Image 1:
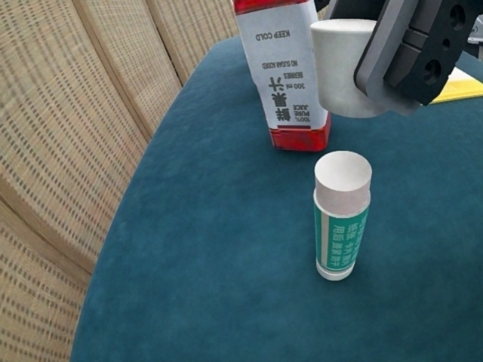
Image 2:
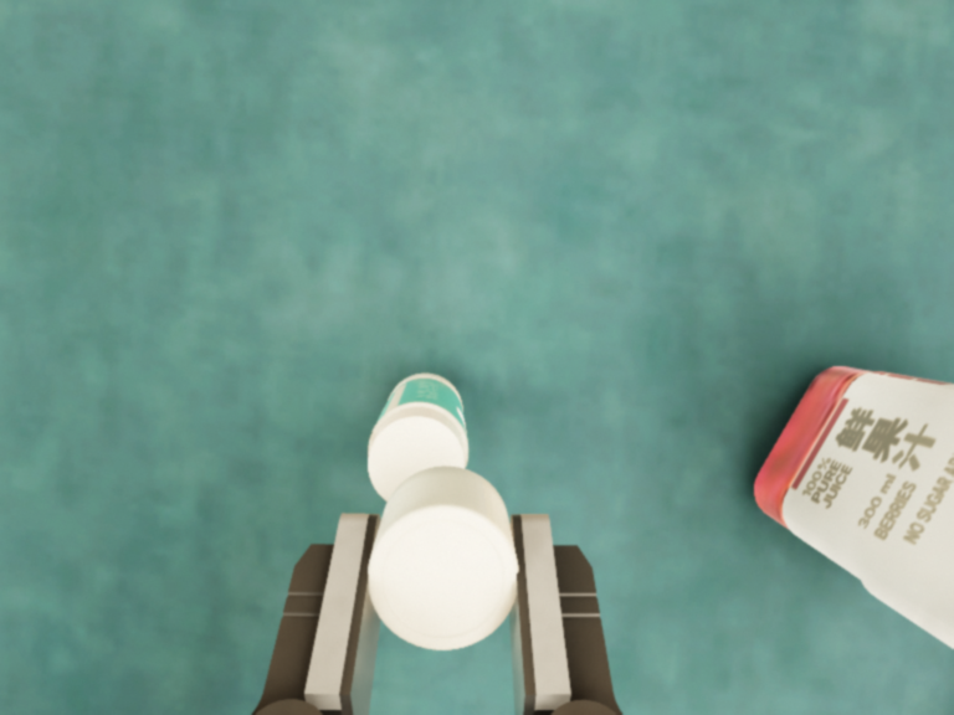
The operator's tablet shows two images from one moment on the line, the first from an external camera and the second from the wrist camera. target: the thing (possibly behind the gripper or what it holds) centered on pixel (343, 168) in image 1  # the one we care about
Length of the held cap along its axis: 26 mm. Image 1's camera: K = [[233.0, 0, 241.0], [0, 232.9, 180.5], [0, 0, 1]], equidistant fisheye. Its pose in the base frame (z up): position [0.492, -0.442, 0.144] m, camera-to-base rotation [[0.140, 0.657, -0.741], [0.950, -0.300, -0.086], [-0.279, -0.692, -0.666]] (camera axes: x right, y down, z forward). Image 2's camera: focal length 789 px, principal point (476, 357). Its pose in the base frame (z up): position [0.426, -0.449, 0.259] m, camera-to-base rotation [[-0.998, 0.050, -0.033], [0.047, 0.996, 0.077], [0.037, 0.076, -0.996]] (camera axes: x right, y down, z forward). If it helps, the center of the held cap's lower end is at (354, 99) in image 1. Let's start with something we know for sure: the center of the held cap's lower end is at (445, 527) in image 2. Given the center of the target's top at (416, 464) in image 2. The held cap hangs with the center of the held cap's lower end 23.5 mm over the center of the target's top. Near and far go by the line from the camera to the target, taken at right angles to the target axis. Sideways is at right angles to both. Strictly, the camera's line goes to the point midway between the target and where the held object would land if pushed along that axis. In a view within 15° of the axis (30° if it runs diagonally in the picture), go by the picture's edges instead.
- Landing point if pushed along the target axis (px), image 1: (353, 153)
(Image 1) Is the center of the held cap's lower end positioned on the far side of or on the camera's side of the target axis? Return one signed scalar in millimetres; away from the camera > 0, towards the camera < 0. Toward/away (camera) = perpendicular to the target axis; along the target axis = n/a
9
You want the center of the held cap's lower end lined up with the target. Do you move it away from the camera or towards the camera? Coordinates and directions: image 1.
Towards
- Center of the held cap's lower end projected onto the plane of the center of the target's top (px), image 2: (445, 497)
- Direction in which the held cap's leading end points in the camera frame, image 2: [-0.03, -0.12, 0.99]
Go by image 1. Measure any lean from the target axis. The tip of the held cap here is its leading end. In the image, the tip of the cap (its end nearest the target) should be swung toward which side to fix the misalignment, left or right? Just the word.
right
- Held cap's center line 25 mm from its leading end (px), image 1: (351, 26)
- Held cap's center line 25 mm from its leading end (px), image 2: (443, 577)
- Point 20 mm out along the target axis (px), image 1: (343, 122)
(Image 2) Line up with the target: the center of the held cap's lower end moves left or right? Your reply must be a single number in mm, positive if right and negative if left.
-7
